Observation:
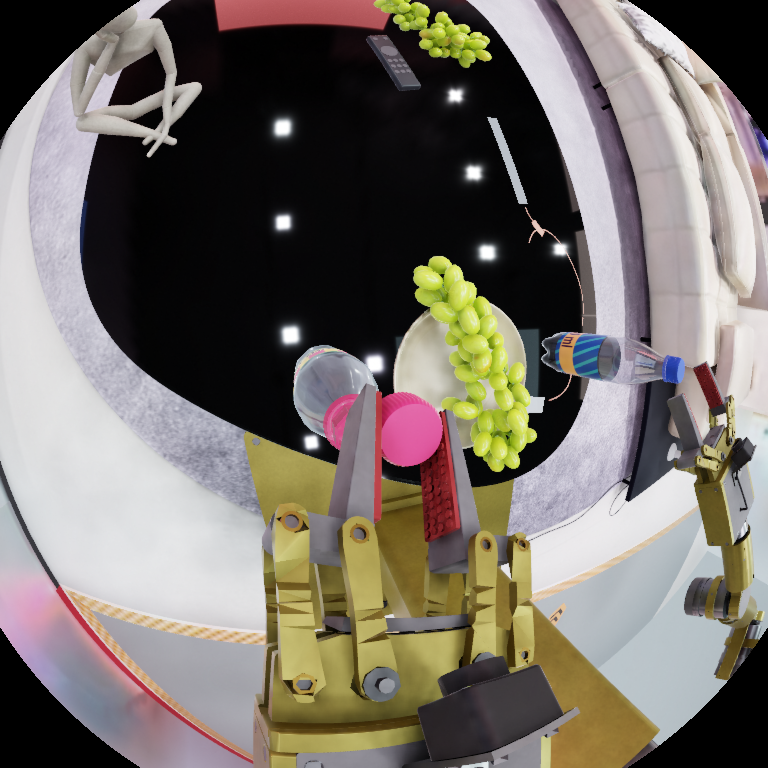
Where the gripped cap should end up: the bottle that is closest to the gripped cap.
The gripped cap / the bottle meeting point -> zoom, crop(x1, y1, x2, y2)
crop(260, 320, 460, 520)
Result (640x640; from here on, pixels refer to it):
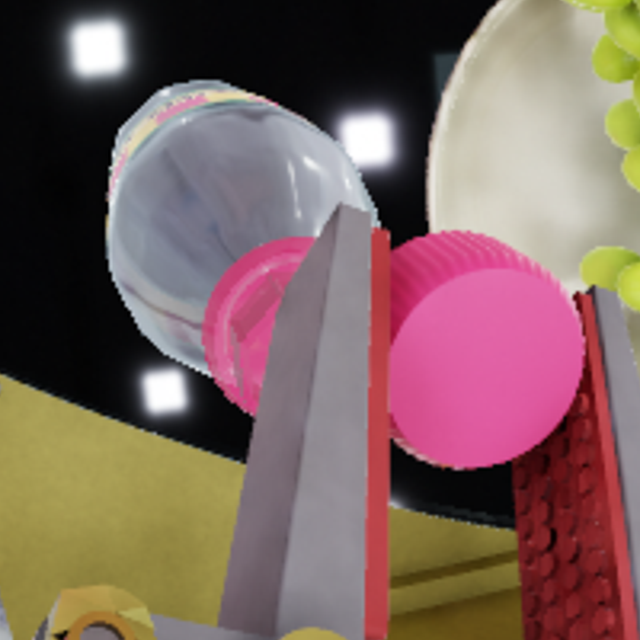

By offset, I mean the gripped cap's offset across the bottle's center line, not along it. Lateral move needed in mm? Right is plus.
-17 mm

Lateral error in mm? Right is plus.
17 mm

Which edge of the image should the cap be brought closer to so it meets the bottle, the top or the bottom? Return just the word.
bottom

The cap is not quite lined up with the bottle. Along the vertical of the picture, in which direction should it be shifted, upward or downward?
Downward

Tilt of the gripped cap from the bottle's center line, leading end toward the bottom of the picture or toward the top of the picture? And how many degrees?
0°

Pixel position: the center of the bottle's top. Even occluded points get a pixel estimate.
(320, 365)

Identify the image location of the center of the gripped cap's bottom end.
(448, 334)

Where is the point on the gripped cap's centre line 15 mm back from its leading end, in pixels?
(485, 368)

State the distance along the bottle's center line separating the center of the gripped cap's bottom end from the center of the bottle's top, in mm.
9 mm

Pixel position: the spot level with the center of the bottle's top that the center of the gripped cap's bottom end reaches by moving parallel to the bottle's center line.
(428, 316)
